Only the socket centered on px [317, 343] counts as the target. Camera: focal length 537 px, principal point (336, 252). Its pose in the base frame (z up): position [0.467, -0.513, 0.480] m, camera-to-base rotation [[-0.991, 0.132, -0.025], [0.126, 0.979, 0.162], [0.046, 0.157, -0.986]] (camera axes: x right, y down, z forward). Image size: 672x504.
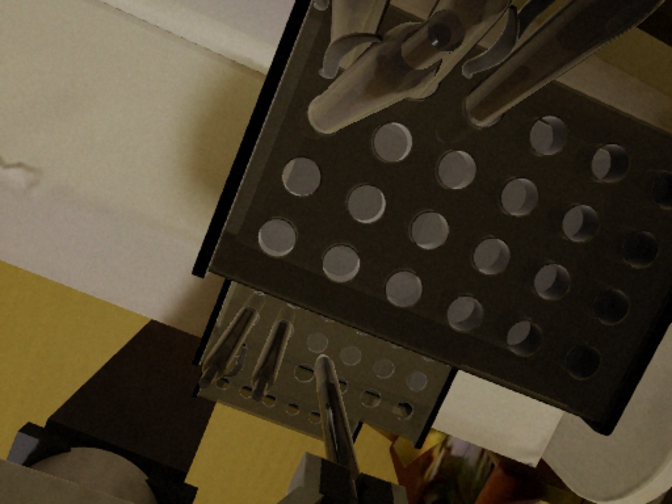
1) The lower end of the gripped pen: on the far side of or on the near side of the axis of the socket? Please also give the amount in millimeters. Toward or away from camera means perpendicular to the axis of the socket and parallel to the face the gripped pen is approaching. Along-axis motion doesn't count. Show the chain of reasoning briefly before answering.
Leading end at (322, 356), socket at (317, 343)
Gap along the axis ≈ 0.9 mm
Pushed straight in, it lands at (322, 356)
Its miss has a component of 13.3 px to the far side
Scale that way ≈ 1.71 px/mm
Offset = 13.3 / 1.71 = 7.8 mm
=> far side, 7.8 mm
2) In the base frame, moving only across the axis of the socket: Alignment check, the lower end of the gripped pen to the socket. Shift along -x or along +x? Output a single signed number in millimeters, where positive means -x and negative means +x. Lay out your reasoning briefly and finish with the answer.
Move right ≈ -2.5 mm, along [-1.00, 0.09, 0.00]
Move to the far side ≈ -7.8 mm, along [0.09, 1.00, 0.00]
x: -2.5 × -1.0 + -7.8 × 0.09 = 1.8 mm
=> -1.8
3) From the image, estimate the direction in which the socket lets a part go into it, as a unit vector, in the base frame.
[0.00, 0.00, -1.00]
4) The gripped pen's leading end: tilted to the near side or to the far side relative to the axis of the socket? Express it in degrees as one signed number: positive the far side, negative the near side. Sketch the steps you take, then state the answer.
If it were straight, the gripped pen would be seen about 20° from end-on
It's seen about 18° from end-on
Its back end leans 20 - 18 = 2° to the near side, so its leading end points to the far side
=> 2
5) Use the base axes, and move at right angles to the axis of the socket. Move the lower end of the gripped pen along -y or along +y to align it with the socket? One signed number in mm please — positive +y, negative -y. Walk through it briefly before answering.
Move right ≈ -2.5 mm, along [-1.00, 0.09, 0.00]
Move to the far side ≈ -7.8 mm, along [0.09, 1.00, 0.00]
y: -2.5 × 0.09 + -7.8 × 1.0 = -8.0 mm
=> -8.0
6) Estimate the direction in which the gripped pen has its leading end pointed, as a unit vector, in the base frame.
[0.04, 0.04, -1.00]
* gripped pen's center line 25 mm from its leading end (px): (325, 371)
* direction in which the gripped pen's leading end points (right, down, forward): [-0.08, -0.11, 0.99]
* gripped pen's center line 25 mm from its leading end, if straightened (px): (323, 374)
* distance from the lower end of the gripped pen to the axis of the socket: 8.2 mm
